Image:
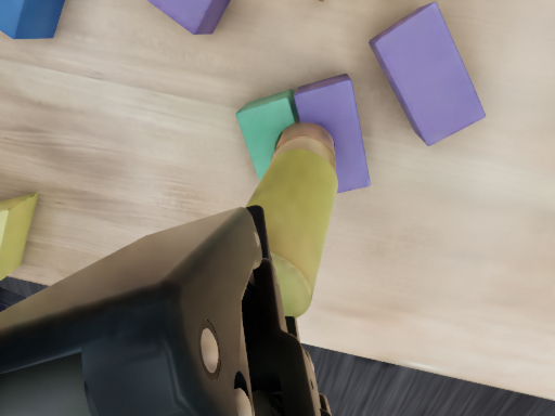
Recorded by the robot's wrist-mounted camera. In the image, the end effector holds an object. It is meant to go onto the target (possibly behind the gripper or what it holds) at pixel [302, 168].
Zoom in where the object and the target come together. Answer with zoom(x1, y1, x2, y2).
zoom(230, 100, 430, 300)
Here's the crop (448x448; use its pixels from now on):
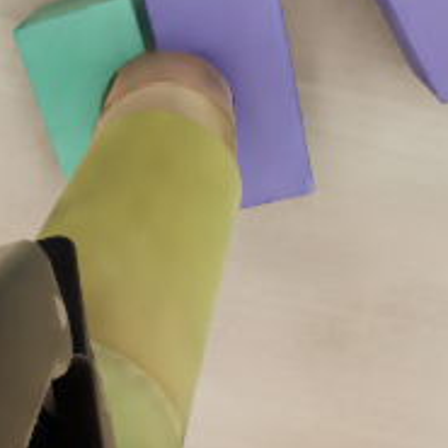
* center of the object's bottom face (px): x=161, y=182
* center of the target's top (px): x=162, y=153
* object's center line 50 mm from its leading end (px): x=104, y=320
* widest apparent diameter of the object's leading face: 161 px
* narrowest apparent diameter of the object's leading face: 133 px
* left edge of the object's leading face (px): x=84, y=164
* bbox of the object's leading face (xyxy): [84, 109, 242, 246]
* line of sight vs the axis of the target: 20°
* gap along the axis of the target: 24.7 mm
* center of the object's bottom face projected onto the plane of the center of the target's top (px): x=166, y=147
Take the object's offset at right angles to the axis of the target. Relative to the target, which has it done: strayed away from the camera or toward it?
toward
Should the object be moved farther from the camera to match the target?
Yes
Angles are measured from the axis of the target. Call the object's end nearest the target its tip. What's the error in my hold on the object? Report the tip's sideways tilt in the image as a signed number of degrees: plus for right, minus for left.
8°
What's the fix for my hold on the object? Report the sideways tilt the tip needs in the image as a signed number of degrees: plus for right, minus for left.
-8°
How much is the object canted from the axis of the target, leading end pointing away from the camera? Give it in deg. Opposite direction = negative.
-11
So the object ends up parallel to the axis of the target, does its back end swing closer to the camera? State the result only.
yes
